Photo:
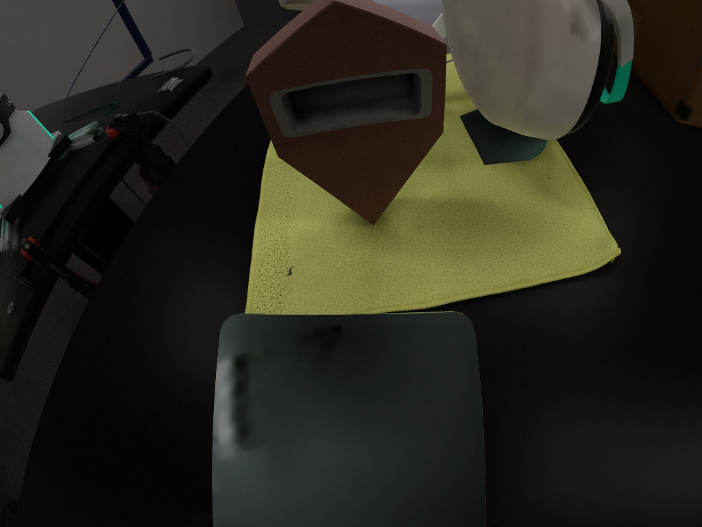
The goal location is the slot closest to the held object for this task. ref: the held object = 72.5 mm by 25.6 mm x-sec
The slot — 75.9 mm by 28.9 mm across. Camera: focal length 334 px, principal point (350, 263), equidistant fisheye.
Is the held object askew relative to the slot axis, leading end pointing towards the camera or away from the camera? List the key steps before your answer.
Leading end at (347, 322)
50 mm back along its center line: (348, 490)
If it were straight, that would be at (360, 492)
The difference has a component of 2.0 px away from the camera
At about 0.59 px/mm, that's 2.0 / 0.59 = 3.4 mm
Its back end leans asin(3.4 / 50) = 4° that way, so its leading end points towards the camera
So: towards
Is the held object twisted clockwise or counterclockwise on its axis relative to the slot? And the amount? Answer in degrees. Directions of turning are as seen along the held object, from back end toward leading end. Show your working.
Across its leading end, its midline runs from (239, 321) to (456, 319)
Matched to the slot, that would run from (244, 325) to (459, 314)
So it's rolled about 8° clockwise
So: 8° clockwise
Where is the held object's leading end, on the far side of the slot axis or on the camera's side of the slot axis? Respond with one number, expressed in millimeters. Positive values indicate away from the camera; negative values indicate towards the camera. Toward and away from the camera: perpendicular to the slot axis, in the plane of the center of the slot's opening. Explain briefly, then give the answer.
Leading end at (347, 322), slot at (353, 102)
Gap along the axis ≈ 126.0 mm
Pushed straight in, it lands at (331, 93)
Its miss has a component of 11.6 px towards the camera
Scale that way ≈ 1.51 px/mm
Offset = 11.6 / 1.51 = 7.7 mm
So: -7.7
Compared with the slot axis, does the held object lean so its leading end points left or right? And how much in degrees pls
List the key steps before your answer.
Leading end at (347, 322)
50 mm back along its center line: (348, 490)
If it were straight, that would be at (360, 492)
The difference has a component of 12.3 px left
At about 3.67 px/mm, that's 12.3 / 3.67 = 3.4 mm
Its back end leans asin(3.4 / 50) = 4° that way, so its leading end points right
So: 4° right
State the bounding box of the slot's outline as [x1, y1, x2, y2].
[279, 72, 421, 134]
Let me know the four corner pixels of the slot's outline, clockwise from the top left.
(279, 94), (420, 72), (421, 114), (293, 134)
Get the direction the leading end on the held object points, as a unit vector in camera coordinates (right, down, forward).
[-0.01, -0.90, 0.44]
